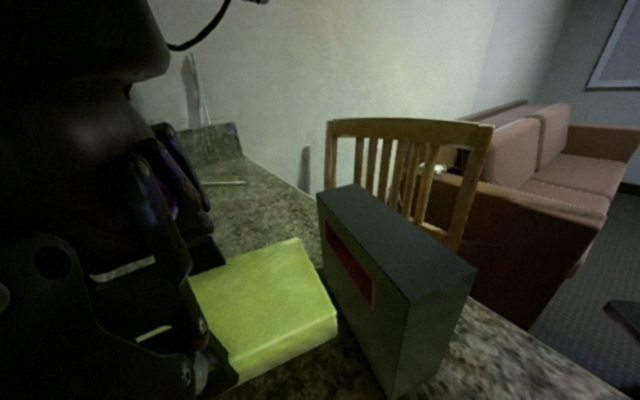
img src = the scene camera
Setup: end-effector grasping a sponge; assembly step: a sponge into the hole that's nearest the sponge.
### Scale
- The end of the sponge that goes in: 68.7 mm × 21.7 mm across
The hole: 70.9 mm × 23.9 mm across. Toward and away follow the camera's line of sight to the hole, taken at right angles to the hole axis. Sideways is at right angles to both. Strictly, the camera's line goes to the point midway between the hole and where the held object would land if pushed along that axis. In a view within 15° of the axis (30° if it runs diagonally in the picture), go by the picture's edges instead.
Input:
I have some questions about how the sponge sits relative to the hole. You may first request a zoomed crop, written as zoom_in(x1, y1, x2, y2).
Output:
zoom_in(190, 140, 450, 400)
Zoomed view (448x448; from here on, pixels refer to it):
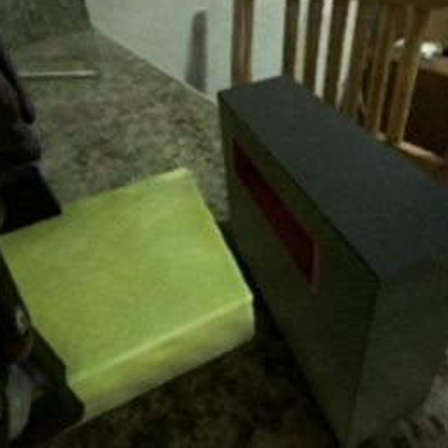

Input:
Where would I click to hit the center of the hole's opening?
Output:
x=265, y=199

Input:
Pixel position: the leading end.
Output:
x=217, y=236

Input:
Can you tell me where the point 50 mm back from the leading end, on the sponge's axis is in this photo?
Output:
x=81, y=289

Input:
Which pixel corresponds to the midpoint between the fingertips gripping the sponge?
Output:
x=54, y=321

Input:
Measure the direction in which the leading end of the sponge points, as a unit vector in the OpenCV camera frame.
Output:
[0.92, -0.25, 0.29]

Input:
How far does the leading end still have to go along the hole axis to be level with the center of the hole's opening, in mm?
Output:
26 mm

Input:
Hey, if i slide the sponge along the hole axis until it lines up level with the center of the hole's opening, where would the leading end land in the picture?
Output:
x=276, y=214

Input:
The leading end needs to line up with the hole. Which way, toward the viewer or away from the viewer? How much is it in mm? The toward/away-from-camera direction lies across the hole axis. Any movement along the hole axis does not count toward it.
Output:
Unclear from this view: probably between 2 mm toward and 8 mm away. I'd look again from closer, or from another side.
